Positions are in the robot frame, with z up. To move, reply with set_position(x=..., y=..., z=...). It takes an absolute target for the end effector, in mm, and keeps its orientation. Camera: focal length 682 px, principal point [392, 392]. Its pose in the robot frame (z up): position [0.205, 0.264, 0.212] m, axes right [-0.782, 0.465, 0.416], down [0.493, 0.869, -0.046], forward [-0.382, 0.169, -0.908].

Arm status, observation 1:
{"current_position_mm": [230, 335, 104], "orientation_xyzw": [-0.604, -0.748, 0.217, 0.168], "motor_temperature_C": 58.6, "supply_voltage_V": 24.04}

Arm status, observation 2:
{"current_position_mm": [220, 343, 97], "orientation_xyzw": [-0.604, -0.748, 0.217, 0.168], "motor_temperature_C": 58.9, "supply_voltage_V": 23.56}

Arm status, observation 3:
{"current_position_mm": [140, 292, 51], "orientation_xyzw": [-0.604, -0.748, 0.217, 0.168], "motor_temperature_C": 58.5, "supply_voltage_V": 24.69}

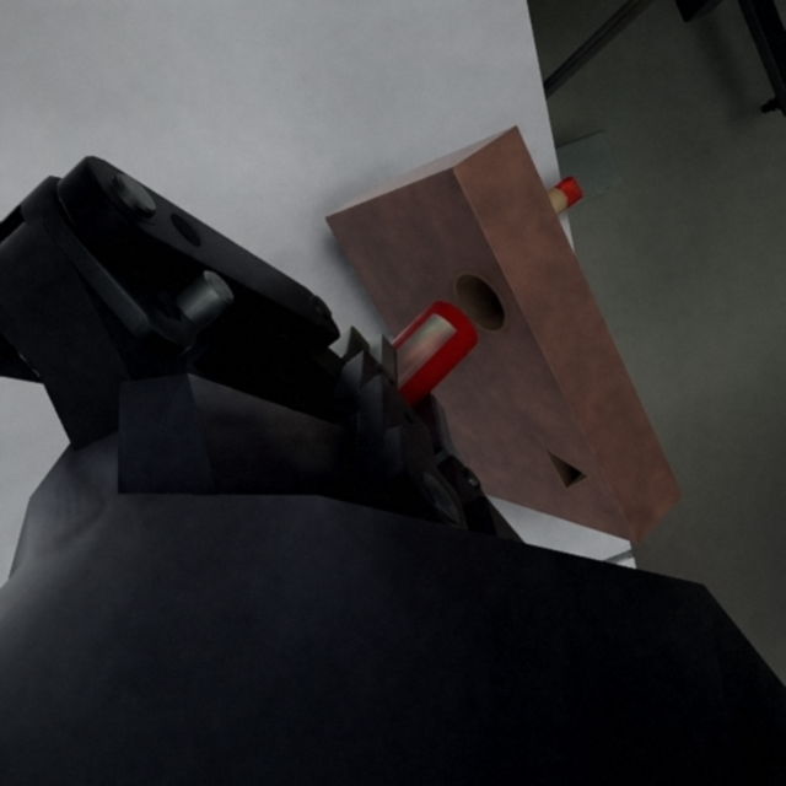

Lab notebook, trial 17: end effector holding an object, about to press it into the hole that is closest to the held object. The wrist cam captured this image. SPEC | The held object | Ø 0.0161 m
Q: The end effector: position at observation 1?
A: [230, 335, 104]
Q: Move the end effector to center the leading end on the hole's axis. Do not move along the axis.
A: set_position(x=140, y=292, z=49)
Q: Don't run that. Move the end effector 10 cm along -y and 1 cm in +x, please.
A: set_position(x=150, y=192, z=51)
